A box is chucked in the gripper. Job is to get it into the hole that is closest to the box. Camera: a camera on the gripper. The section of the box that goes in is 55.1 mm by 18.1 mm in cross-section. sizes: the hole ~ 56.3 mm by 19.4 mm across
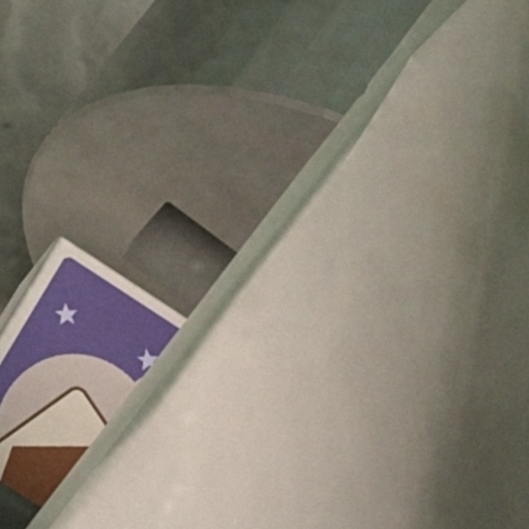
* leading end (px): [206, 366]
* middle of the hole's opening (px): [290, 340]
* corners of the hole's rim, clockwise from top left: [167, 200], [479, 433], [403, 468], [118, 254]
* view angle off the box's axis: 61 deg
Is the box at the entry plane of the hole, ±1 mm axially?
no
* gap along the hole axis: 17.9 mm
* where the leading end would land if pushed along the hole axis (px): [262, 275]
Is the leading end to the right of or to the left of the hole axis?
left
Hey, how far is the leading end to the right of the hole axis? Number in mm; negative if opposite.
-8.4
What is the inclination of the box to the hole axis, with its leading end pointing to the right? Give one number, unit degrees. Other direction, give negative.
-4
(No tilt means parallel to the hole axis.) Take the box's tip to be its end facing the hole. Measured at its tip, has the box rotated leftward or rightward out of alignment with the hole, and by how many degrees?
Leftward, 4°
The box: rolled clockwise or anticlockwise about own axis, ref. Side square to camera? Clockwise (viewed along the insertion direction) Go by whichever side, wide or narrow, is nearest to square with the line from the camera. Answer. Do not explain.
clockwise
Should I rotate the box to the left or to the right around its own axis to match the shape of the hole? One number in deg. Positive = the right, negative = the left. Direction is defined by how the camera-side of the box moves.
0
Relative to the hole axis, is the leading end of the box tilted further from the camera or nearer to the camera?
nearer
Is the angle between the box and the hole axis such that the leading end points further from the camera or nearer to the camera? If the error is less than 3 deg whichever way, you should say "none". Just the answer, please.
none
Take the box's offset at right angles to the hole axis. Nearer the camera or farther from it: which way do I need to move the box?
Farther from it.
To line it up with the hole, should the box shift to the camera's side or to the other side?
the other side
